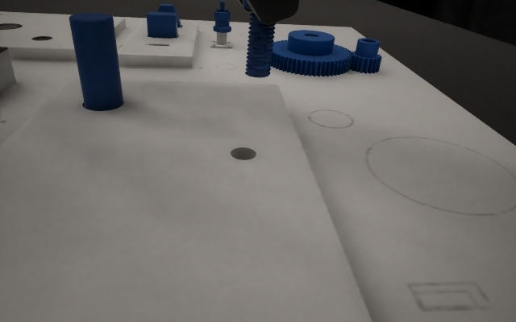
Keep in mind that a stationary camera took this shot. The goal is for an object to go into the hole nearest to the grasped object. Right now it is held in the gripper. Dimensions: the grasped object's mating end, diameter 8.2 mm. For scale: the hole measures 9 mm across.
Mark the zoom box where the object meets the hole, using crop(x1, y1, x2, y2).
crop(140, 0, 340, 200)
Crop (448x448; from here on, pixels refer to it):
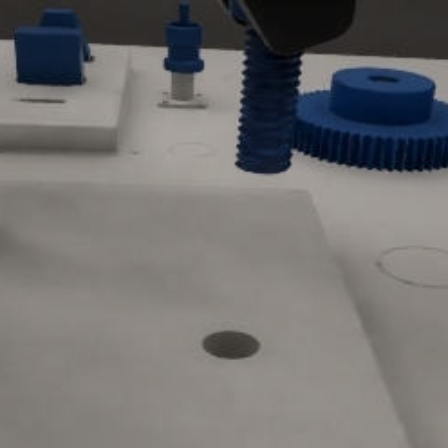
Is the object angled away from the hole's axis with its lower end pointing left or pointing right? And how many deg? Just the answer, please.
2 deg left
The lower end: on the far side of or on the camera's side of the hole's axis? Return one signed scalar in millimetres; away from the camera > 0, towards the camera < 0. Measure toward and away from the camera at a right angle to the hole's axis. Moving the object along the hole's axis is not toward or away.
3
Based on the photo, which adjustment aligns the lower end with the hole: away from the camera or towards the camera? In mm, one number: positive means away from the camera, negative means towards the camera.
-3
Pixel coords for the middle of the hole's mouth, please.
(231, 343)
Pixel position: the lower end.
(263, 165)
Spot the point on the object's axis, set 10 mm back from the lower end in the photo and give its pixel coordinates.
(269, 96)
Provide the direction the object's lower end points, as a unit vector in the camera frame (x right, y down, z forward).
[-0.09, 0.86, 0.50]
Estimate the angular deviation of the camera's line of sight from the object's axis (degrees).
72
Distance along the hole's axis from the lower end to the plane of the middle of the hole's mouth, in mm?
28 mm
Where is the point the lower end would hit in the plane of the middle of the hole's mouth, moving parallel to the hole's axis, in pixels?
(252, 336)
